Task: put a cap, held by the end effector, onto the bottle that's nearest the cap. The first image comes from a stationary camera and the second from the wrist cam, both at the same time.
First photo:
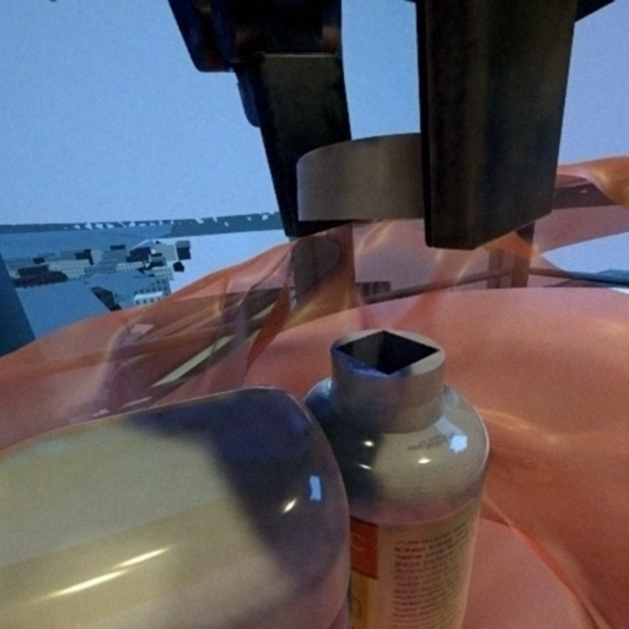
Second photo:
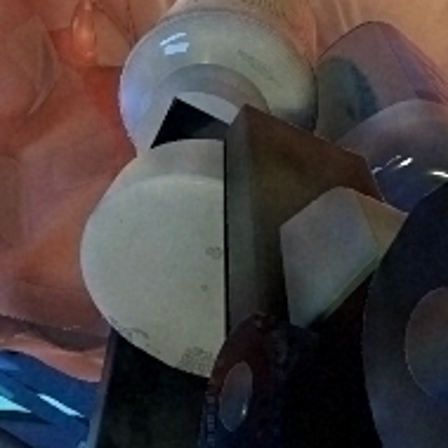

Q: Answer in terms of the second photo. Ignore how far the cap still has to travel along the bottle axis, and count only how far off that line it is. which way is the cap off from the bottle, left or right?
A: right
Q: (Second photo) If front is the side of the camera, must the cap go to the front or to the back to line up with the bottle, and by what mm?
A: To the back, 6.5 mm.
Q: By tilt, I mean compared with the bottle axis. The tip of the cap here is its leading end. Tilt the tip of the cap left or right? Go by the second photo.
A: Left
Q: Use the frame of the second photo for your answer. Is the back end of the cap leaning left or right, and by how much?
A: Left, 1.8°
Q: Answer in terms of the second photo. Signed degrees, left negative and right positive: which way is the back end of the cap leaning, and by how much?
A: -1.8°
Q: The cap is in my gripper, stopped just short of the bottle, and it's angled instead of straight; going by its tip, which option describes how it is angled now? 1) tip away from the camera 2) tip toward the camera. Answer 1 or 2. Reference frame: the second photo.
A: 1
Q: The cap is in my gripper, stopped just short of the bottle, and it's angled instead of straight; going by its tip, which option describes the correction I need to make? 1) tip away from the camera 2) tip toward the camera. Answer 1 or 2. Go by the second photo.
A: 2
